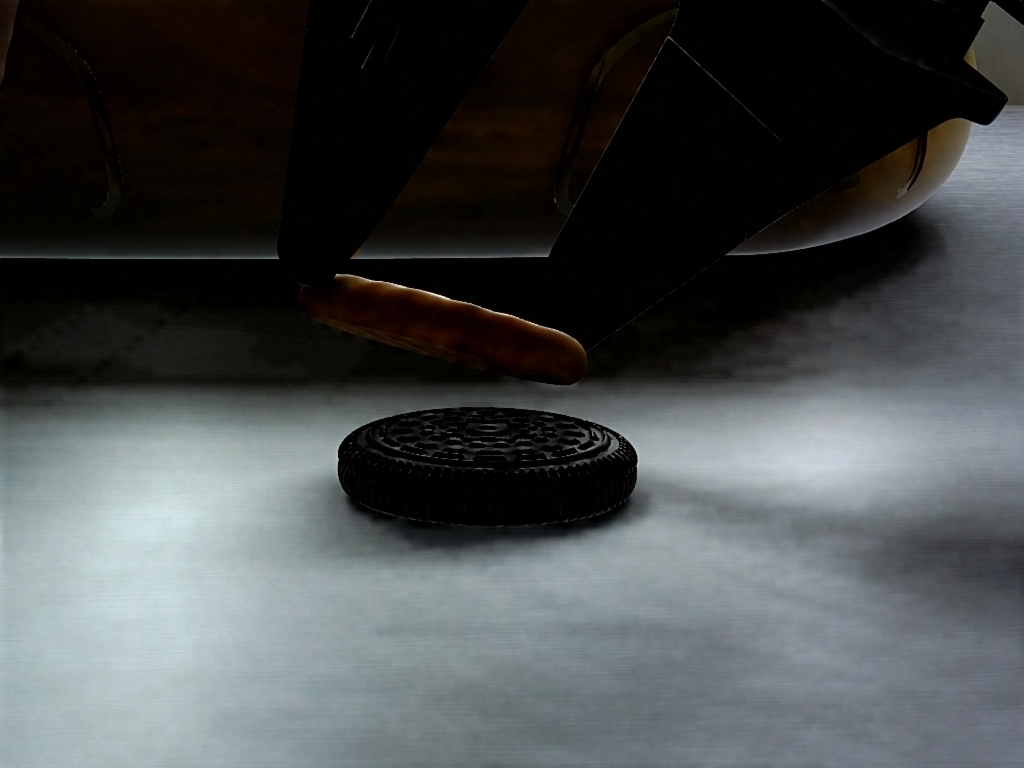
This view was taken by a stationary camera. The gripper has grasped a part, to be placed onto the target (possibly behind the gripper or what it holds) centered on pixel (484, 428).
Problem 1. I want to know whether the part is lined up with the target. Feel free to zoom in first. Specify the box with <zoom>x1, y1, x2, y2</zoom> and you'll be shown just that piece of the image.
<zoom>150, 60, 730, 640</zoom>
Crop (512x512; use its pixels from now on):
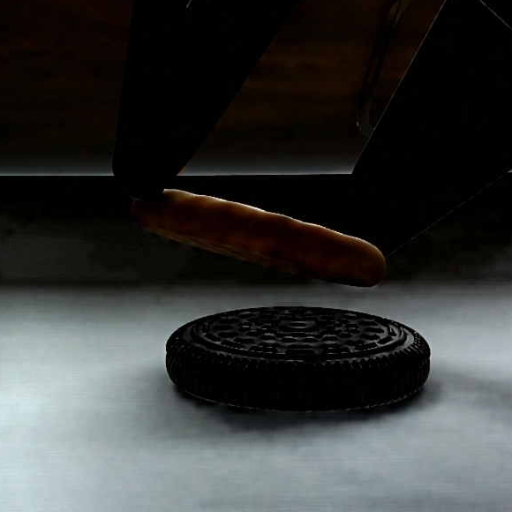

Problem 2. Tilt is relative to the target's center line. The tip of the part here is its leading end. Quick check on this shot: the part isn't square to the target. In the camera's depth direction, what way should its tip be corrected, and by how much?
Away from the camera, 15.1°

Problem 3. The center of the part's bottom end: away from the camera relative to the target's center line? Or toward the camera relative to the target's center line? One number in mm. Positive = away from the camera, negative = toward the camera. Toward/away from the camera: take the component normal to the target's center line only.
10.5

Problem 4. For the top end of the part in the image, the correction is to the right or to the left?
left

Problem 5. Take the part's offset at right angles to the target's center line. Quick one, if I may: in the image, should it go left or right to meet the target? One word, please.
right

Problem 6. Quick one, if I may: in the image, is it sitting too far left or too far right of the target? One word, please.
left
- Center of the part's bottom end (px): [254, 257]
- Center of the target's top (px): [295, 325]
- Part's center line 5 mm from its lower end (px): [262, 229]
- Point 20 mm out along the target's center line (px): [296, 207]
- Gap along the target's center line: 9.1 mm
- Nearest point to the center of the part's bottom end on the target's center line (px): [295, 271]
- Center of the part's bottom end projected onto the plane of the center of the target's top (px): [254, 310]
